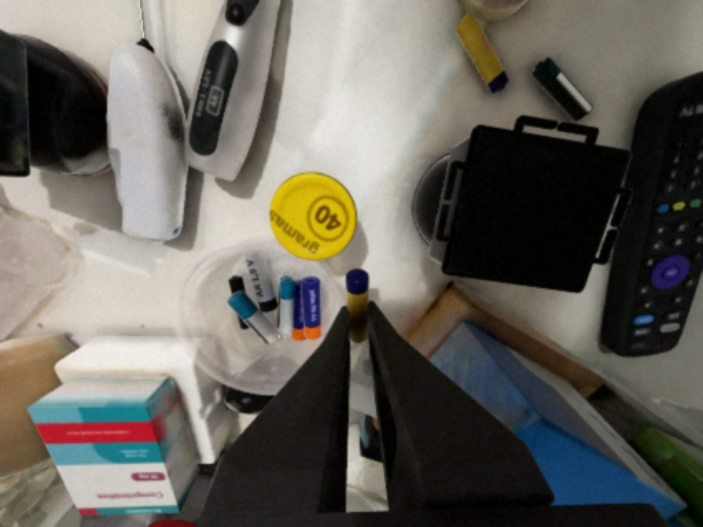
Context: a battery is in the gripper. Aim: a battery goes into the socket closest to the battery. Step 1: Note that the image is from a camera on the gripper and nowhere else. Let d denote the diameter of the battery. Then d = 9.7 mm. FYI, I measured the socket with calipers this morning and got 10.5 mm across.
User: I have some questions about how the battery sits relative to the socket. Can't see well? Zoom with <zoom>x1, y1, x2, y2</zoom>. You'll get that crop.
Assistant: <zoom>300, 280, 440, 420</zoom>
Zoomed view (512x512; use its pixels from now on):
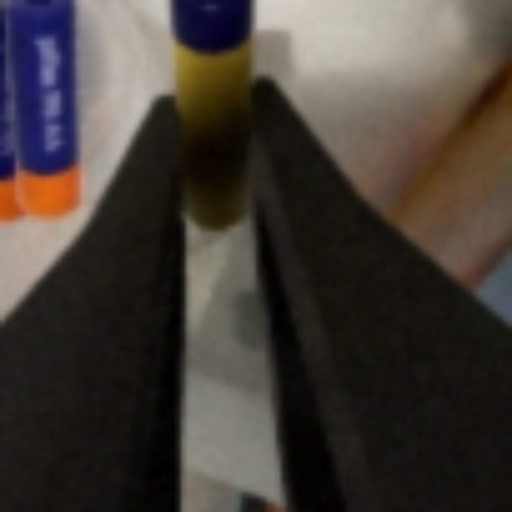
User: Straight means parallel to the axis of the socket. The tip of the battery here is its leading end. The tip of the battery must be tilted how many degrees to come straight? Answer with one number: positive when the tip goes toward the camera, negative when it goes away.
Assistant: +3.0°
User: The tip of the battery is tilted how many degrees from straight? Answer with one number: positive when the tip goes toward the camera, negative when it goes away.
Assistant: -3.0°
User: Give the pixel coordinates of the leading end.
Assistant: [217, 203]
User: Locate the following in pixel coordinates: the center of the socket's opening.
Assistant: [258, 318]
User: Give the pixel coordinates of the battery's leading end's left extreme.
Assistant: [182, 203]
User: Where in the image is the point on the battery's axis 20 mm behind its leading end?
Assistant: [214, 106]
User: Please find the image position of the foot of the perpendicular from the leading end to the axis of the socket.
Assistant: [260, 201]
